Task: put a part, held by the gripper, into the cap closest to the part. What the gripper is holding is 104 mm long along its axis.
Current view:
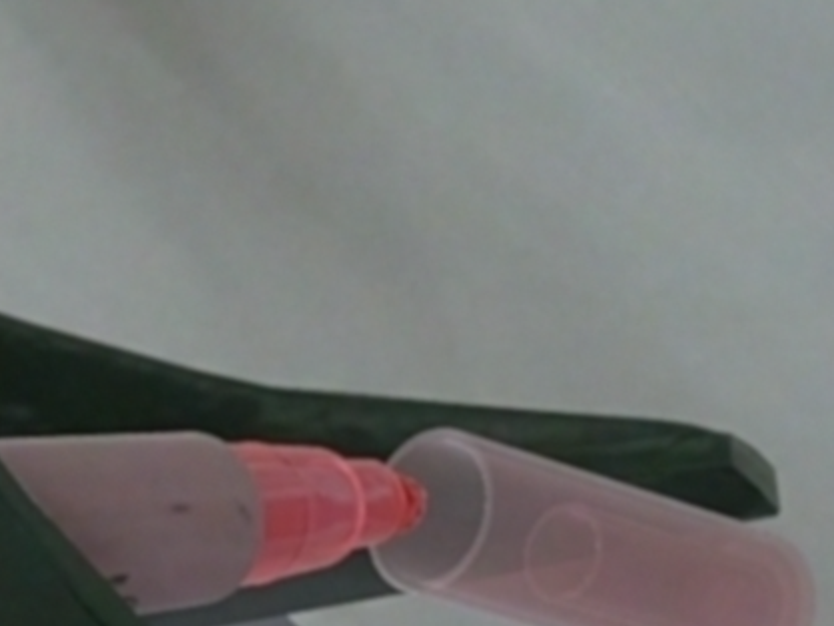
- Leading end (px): [417, 501]
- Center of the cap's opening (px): [429, 510]
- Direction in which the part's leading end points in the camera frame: [0.65, -0.08, 0.75]
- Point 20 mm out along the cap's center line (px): [238, 451]
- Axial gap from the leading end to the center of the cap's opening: 4 mm
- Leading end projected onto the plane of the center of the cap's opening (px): [451, 512]

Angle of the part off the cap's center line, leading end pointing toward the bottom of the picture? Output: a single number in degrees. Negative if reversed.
-12

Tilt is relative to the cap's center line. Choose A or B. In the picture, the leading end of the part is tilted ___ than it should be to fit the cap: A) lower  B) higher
B

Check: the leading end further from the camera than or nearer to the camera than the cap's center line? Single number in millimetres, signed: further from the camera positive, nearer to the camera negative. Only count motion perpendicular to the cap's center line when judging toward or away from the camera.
-2

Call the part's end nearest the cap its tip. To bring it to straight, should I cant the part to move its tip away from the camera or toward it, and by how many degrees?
Tip toward the camera, 13°
